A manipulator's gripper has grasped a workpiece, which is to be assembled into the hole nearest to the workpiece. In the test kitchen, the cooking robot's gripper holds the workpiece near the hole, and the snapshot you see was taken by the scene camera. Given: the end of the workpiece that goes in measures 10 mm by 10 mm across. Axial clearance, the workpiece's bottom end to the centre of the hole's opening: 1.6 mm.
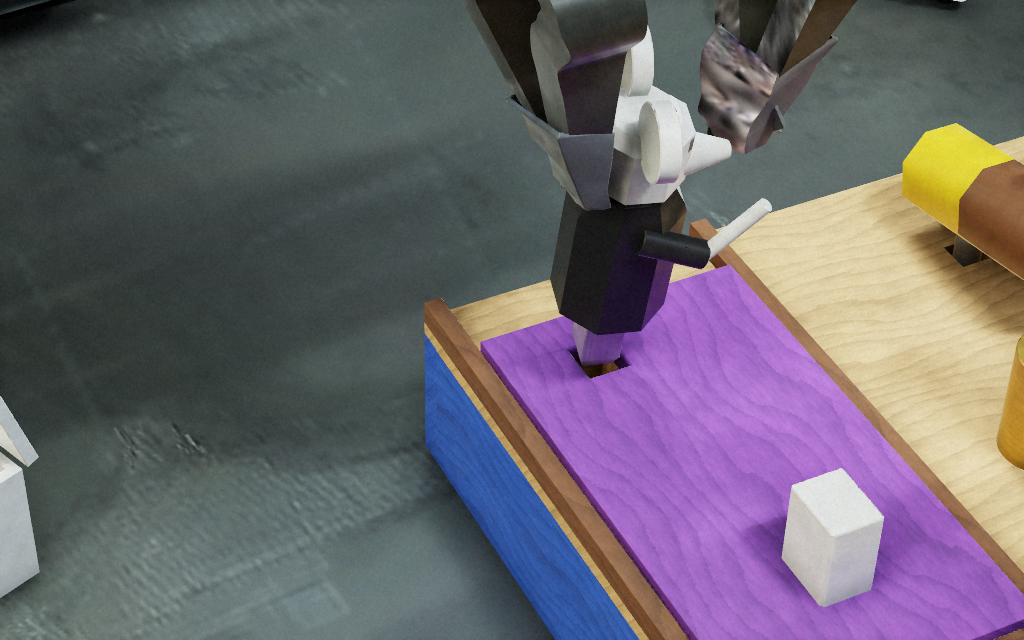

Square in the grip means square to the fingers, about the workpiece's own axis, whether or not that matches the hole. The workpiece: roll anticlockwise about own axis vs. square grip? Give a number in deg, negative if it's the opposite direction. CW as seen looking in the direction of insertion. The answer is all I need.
-18

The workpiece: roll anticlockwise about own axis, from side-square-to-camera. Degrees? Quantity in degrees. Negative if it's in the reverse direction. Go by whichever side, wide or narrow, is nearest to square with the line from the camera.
22

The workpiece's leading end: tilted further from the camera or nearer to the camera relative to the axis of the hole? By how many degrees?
further, 10°

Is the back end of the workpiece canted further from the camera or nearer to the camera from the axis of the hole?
nearer

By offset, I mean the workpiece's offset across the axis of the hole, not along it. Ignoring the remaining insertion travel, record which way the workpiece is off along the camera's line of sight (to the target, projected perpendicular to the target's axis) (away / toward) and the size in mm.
Toward, 1.0 mm

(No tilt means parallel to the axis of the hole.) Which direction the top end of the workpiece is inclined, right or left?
It is inclined to the right.

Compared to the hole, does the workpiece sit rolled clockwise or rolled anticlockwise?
clockwise

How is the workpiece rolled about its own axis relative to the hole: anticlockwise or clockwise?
clockwise

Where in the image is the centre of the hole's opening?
(598, 356)

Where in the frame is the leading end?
(593, 354)

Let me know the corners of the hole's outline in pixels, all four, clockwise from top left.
(567, 349), (608, 336), (630, 363), (589, 377)

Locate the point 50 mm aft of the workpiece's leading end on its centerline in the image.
(622, 220)

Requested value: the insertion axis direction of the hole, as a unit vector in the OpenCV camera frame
[-0.02, 0.76, 0.65]

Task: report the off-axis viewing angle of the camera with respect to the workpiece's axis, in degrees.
39°

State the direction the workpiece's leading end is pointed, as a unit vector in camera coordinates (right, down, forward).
[-0.11, 0.63, 0.77]

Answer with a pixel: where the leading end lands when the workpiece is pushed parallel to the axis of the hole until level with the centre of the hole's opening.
(593, 358)

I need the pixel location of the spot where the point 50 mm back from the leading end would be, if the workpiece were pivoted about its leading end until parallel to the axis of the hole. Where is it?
(602, 194)
